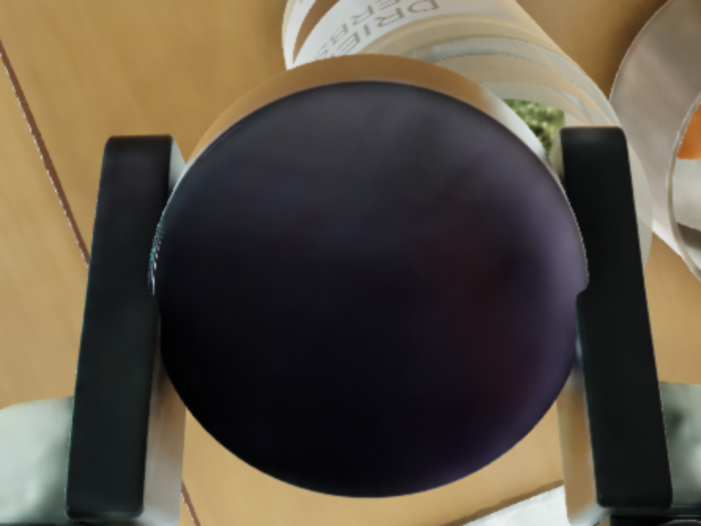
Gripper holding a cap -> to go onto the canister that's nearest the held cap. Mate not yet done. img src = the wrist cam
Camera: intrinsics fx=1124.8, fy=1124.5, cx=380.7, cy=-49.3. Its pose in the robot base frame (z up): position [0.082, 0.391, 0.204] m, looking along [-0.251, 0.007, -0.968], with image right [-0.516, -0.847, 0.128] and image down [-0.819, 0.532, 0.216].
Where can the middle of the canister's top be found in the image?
(493, 238)

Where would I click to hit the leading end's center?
(369, 249)

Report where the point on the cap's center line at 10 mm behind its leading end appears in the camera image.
(368, 289)

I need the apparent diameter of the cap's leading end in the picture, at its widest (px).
403 px

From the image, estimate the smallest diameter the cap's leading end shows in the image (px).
380 px

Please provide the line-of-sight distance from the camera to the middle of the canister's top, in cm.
13.6 cm

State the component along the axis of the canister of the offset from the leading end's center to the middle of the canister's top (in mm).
5.3 mm

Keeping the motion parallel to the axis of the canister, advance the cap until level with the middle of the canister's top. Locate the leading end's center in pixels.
(364, 227)

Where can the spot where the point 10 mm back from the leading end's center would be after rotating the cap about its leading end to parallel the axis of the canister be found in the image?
(381, 295)

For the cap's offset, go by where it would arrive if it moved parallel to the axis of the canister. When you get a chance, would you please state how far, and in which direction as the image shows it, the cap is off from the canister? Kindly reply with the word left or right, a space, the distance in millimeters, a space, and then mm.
left 13.5 mm

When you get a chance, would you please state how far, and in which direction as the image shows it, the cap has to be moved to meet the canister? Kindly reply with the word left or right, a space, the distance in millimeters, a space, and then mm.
right 13.5 mm

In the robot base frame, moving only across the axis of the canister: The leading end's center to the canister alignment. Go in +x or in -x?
-x

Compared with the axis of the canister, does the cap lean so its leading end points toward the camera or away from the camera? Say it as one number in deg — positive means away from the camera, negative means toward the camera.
6

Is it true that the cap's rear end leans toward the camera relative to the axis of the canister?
Yes

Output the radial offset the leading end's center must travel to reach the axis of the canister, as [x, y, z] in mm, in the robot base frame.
[-9.9, -11.7, 0.0]

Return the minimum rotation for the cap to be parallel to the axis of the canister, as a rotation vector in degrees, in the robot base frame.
[4, -7, 0]

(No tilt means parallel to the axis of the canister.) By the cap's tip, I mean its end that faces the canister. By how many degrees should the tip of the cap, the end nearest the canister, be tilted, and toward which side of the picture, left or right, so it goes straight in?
5° to the left

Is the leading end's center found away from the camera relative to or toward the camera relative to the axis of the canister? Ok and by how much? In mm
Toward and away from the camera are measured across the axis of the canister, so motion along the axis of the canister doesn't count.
Toward, 7.2 mm

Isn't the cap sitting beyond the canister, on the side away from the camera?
No
